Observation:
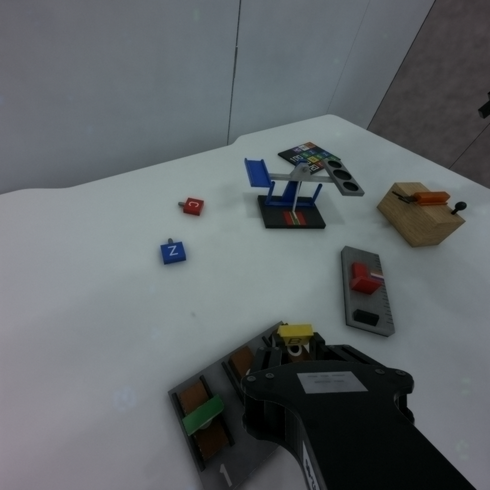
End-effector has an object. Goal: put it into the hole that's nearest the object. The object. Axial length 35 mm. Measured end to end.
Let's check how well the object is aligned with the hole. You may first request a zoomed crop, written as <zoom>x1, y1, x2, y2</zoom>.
<zoom>230, 290, 330, 390</zoom>
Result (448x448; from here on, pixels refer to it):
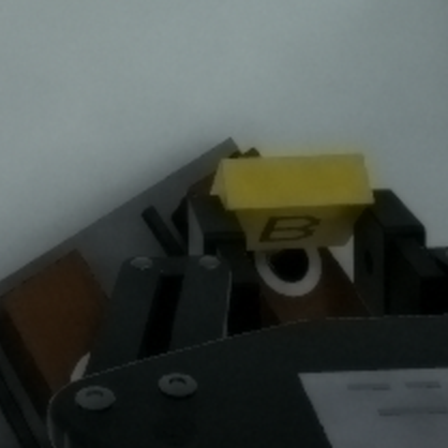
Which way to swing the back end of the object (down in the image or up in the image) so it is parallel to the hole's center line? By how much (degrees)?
Up, 1 degree
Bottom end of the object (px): (266, 243)
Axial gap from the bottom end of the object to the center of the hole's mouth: 2 mm
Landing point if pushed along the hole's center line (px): (263, 246)
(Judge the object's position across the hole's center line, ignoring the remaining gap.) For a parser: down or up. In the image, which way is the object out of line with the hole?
up
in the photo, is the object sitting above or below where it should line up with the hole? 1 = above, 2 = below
1
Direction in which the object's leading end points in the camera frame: [-0.01, 0.65, 0.76]
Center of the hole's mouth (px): (287, 259)
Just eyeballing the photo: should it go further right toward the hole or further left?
It should go further right.
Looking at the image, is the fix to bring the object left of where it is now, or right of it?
The fix is to bring it right.
